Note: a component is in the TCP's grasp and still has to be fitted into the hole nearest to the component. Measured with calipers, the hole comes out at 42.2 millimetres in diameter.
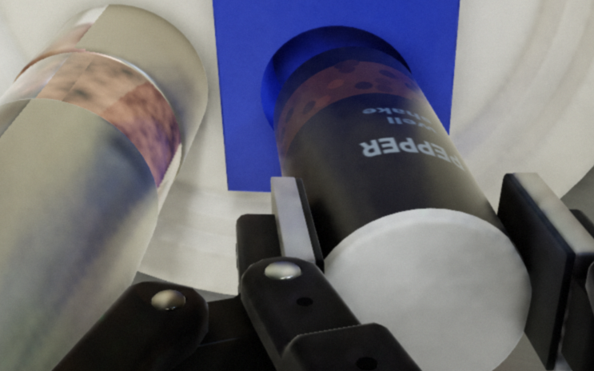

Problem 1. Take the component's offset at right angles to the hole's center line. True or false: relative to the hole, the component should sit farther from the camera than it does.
False

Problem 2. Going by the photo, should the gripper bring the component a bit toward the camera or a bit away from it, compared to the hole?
A bit toward the camera, 1 mm.

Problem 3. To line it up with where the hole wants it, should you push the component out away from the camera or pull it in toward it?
Pull in

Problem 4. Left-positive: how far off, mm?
-3 mm

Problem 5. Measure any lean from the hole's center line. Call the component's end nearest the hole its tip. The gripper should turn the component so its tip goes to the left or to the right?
So the tip goes to the right.

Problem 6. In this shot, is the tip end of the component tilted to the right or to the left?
It's tilted to the left.

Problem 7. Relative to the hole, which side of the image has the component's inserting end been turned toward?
Left

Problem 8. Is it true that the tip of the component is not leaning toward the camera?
Yes

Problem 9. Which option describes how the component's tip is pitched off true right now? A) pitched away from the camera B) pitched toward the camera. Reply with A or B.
A
